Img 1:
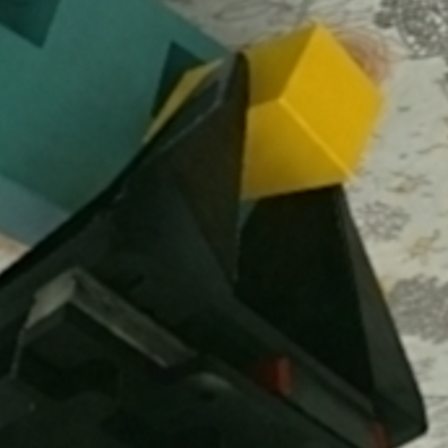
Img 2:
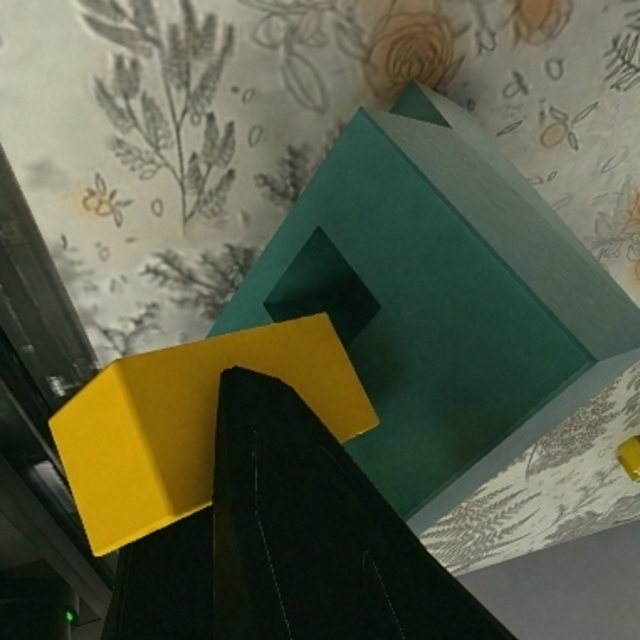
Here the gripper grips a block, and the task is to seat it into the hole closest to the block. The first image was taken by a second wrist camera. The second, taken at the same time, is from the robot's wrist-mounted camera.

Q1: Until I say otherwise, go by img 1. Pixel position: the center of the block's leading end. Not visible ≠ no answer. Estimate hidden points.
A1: (197, 139)
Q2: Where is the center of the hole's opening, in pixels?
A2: (196, 99)
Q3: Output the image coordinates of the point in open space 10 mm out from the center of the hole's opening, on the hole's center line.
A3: (220, 90)
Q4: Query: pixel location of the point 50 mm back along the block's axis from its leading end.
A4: (337, 99)
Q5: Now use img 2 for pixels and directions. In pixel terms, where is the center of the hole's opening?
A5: (316, 305)
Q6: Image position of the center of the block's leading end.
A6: (313, 390)
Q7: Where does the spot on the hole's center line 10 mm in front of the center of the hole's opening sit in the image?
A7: (286, 308)
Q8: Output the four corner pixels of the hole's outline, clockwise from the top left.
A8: (318, 224), (382, 307), (315, 384), (262, 303)
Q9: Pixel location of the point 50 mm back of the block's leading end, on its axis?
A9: (102, 463)
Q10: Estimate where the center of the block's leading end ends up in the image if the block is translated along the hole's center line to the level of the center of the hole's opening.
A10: (349, 381)
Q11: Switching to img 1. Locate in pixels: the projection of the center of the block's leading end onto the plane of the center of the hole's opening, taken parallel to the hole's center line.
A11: (169, 148)
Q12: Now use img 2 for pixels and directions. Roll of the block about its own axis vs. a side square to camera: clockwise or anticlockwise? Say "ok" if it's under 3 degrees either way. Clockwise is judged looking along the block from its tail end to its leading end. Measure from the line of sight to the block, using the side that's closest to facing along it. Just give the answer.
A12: anticlockwise
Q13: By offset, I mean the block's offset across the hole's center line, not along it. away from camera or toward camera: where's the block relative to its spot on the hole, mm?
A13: toward camera, 6 mm
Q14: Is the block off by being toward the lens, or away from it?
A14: Toward the lens, 6 mm.
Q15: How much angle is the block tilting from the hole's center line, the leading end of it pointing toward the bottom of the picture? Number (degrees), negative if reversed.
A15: -4
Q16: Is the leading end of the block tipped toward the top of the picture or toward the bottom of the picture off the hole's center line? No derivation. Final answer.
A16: up
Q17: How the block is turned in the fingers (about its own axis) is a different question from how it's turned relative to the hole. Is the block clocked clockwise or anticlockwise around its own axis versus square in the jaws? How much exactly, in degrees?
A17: clockwise, 3 degrees
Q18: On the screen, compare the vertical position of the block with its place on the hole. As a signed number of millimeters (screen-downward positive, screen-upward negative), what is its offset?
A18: +18 mm
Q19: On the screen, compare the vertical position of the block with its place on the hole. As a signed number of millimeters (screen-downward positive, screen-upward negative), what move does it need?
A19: -18 mm
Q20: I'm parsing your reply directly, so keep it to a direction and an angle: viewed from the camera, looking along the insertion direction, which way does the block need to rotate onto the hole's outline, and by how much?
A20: counterclockwise 15°
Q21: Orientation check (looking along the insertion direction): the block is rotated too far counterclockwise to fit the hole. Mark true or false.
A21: False
